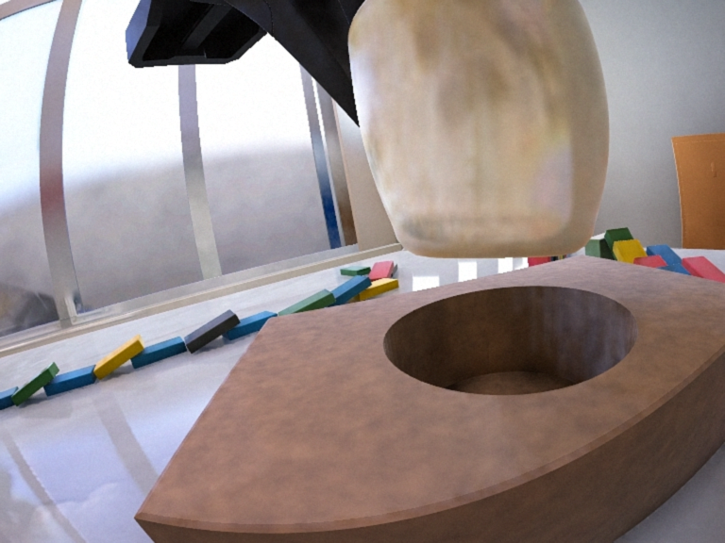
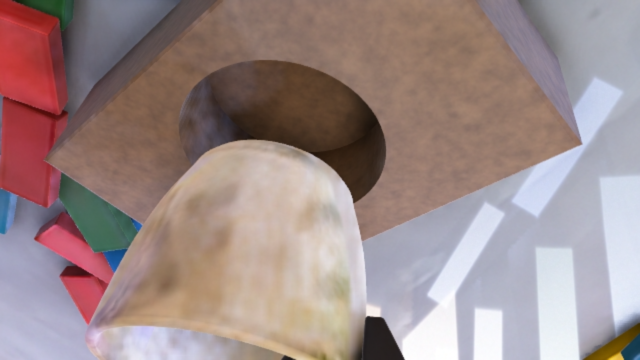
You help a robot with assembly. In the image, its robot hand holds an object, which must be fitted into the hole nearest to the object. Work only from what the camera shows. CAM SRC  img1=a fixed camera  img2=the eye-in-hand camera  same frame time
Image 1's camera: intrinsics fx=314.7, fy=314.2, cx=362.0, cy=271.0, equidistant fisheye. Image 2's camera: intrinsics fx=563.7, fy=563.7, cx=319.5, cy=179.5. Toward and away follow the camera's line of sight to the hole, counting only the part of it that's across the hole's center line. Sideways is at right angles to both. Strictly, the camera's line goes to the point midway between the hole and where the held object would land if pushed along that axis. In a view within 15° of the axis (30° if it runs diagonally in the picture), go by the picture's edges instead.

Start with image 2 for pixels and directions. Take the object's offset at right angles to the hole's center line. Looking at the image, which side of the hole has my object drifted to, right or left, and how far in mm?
Right, 0.8 mm
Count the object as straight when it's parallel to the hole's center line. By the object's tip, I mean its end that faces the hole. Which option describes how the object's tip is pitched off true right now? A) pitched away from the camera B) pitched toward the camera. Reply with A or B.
B
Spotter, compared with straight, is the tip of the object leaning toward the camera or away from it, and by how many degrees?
Toward the camera, 9°
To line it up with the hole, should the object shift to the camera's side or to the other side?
the other side
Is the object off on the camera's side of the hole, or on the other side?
the camera's side
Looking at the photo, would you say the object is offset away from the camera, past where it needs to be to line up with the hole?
No
